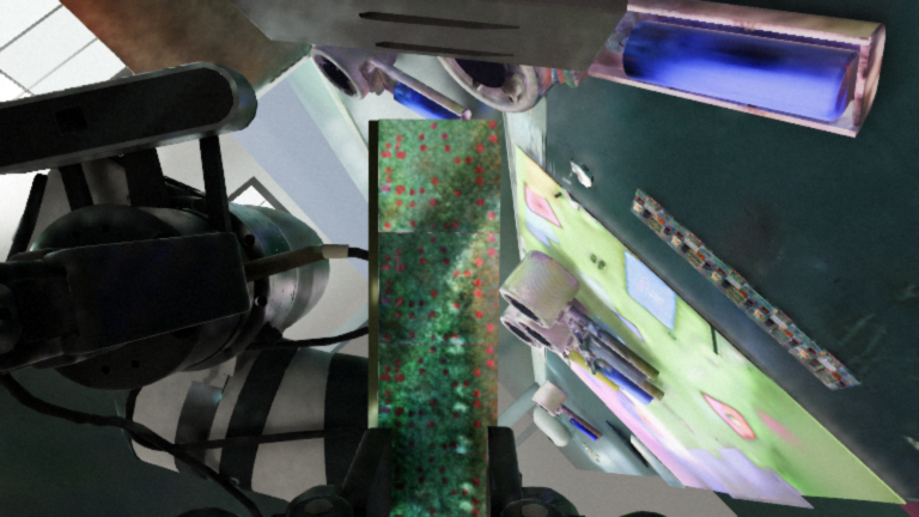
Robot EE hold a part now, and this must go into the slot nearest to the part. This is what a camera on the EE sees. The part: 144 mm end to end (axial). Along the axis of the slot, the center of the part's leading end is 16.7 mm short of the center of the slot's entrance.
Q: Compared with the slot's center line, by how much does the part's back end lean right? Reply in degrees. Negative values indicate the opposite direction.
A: 5.7
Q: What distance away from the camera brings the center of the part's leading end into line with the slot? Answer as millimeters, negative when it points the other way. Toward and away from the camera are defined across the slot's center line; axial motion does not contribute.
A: -3
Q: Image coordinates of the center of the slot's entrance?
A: (443, 50)
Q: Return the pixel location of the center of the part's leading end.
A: (434, 120)
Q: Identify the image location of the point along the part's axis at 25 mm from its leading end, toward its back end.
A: (433, 219)
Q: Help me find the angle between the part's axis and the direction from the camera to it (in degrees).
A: 80.7
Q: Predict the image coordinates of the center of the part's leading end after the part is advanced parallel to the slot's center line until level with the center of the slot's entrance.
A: (441, 53)
